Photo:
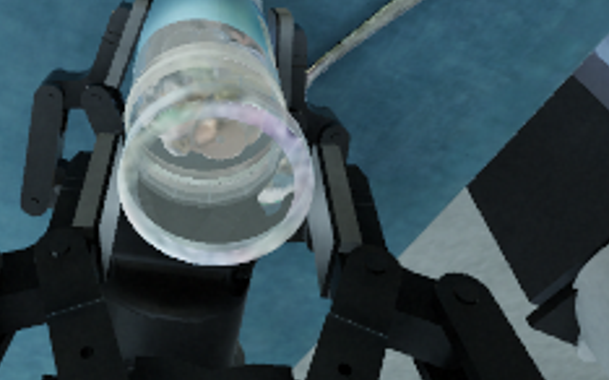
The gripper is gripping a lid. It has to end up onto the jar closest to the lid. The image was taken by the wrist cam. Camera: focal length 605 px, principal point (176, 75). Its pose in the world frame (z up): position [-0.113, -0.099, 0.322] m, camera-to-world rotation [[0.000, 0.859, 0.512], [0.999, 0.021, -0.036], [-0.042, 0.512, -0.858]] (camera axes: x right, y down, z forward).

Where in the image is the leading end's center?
(215, 168)

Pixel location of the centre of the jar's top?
(207, 146)

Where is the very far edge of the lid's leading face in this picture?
(215, 244)

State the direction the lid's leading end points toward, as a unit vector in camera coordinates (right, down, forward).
[0.05, -0.39, 0.92]

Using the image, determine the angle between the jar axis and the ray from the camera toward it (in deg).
37°

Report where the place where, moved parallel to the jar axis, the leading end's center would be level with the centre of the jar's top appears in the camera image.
(214, 139)

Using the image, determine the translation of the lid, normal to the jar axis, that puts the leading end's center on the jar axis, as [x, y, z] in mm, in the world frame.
[2.9, -2.1, 0.0]

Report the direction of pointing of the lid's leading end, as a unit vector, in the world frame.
[0.14, 0.01, -0.99]

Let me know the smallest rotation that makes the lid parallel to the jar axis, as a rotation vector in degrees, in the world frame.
[-1, 8, 0]

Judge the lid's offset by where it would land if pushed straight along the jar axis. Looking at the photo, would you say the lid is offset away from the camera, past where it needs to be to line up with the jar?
No

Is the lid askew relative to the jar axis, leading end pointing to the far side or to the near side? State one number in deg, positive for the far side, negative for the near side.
8

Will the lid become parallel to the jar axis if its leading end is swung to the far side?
no

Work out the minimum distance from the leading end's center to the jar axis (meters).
0.004 m
